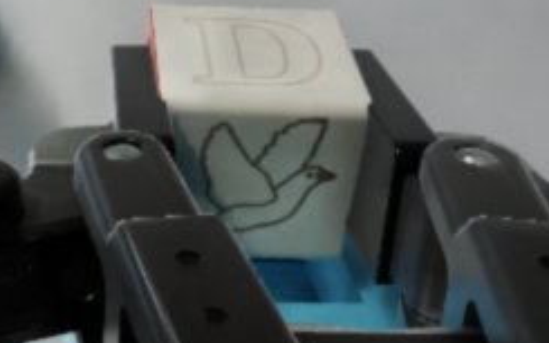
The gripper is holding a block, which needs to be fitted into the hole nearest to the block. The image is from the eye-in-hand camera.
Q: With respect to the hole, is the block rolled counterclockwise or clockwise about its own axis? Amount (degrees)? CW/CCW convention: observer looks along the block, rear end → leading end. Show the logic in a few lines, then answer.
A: Across its leading end, its midline runs from (140, 197) to (323, 204)
Matched to the hole, that would run from (141, 200) to (322, 201)
So it's rolled about 3° clockwise
So: 3° clockwise
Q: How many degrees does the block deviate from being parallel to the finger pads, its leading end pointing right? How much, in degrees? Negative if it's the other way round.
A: -1
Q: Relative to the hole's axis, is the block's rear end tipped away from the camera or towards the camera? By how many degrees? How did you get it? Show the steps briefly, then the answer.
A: If it were straight, the block would be seen about 60° from end-on
It's seen about 51° from end-on
Its rear end leans 60 - 51 = 9° towards the camera, so its leading end points away from the camera
So: 9° towards
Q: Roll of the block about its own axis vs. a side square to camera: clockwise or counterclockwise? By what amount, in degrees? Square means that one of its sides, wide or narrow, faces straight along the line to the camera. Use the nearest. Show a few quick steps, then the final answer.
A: Across its leading end, its midline runs from (140, 197) to (323, 204)
Square to the camera, that would run from (141, 185) to (324, 216)
So it's rolled about 12° counterclockwise
So: 12° counterclockwise
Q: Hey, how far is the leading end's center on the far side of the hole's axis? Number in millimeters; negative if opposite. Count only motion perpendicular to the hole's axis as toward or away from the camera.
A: 0.1
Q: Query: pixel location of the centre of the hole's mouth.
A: (245, 246)
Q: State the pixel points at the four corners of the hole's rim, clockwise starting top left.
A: (142, 197), (314, 201), (364, 303), (163, 300)
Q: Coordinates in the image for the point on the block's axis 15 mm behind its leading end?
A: (242, 128)
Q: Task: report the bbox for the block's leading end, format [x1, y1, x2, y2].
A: [137, 145, 341, 265]
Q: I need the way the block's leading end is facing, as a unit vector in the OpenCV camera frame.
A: [-0.02, 0.84, 0.54]
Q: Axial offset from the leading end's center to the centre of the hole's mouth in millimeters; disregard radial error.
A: 8.5 mm
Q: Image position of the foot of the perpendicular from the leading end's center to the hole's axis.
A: (250, 204)
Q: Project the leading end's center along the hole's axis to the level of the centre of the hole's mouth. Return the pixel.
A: (226, 243)
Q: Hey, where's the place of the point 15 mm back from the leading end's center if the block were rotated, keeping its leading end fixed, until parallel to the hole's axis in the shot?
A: (241, 121)
